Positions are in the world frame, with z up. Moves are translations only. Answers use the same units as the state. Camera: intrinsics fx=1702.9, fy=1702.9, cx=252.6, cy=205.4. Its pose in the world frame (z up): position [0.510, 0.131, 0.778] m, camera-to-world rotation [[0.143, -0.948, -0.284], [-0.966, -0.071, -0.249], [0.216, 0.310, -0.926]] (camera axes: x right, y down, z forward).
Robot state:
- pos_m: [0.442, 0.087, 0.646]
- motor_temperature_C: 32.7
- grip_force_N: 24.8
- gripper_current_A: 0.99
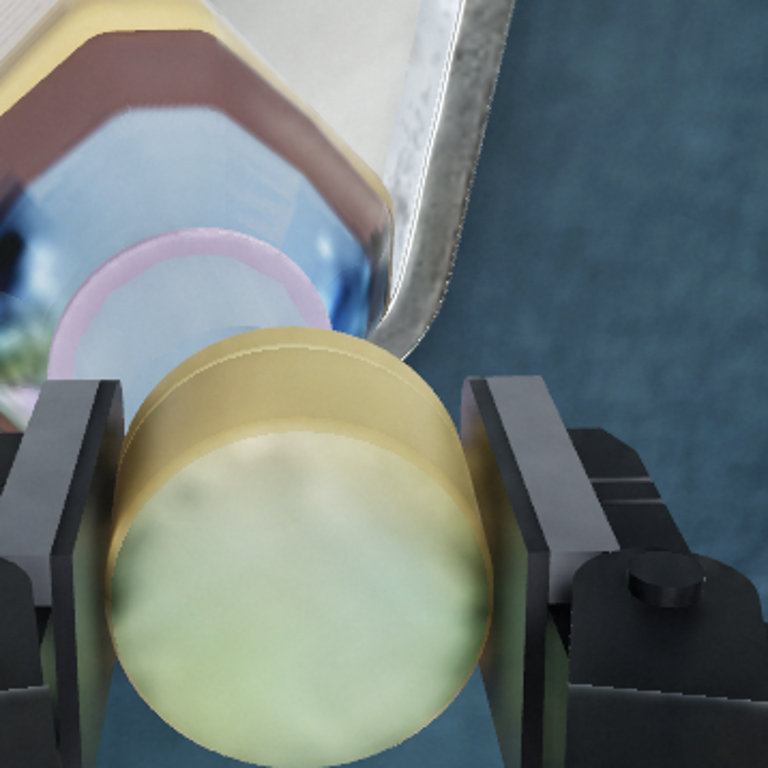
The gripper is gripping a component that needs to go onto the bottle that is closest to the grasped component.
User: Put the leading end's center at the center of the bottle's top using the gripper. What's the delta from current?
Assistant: [-0.008, -0.001, -0.025]
